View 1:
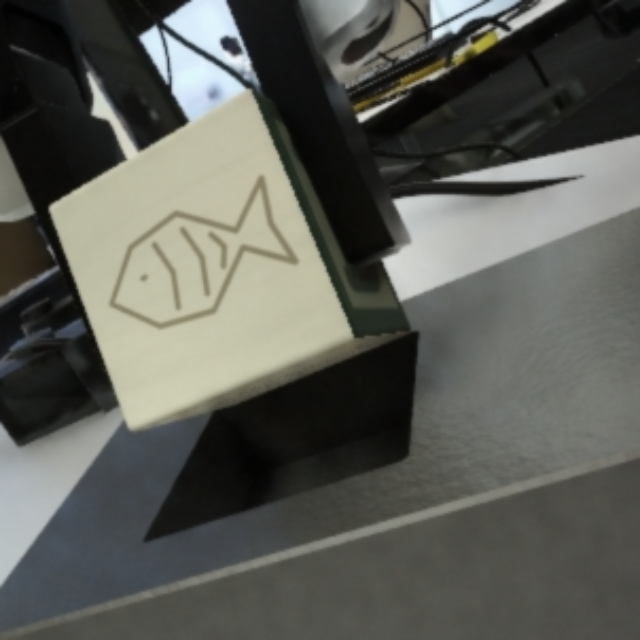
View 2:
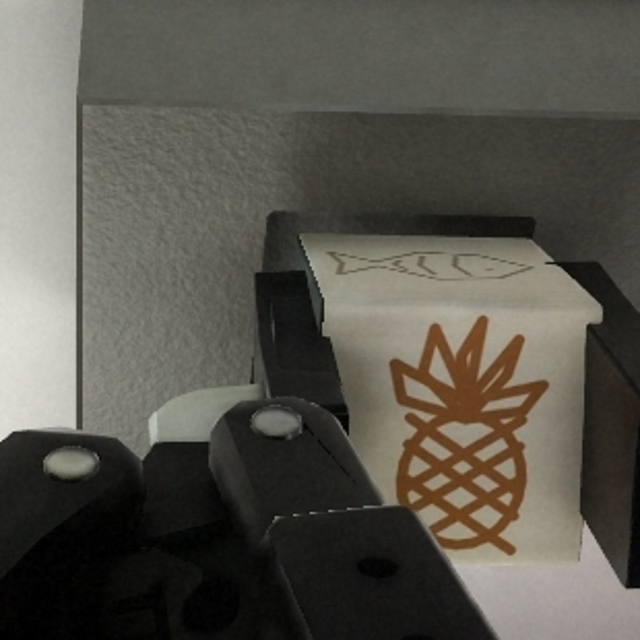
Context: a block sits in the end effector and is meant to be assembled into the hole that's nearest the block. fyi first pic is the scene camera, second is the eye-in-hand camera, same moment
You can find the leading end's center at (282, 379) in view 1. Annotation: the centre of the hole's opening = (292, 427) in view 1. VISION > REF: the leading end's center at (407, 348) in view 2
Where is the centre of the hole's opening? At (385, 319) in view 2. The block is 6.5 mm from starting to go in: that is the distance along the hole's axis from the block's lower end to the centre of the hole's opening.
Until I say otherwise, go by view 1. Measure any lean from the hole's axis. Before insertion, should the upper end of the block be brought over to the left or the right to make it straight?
left

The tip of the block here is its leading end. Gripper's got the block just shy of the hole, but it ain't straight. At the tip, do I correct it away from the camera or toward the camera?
Away

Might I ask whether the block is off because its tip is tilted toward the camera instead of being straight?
Yes

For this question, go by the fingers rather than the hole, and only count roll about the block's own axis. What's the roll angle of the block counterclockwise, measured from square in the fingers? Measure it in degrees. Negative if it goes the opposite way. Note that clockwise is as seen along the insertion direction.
-1.9
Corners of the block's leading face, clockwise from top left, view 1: (127, 435), (358, 339), (414, 331), (231, 406)
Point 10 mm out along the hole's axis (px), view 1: (257, 363)
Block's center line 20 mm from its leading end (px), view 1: (227, 239)
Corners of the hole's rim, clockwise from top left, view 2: (266, 210), (537, 216), (491, 415), (247, 412)
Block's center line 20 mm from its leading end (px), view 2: (437, 401)
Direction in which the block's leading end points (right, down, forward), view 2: [-0.04, -0.20, 0.98]
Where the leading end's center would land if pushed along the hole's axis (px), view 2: (399, 316)
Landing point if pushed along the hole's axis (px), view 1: (305, 420)

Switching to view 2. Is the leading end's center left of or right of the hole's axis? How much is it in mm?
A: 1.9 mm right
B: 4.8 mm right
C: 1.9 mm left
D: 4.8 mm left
A
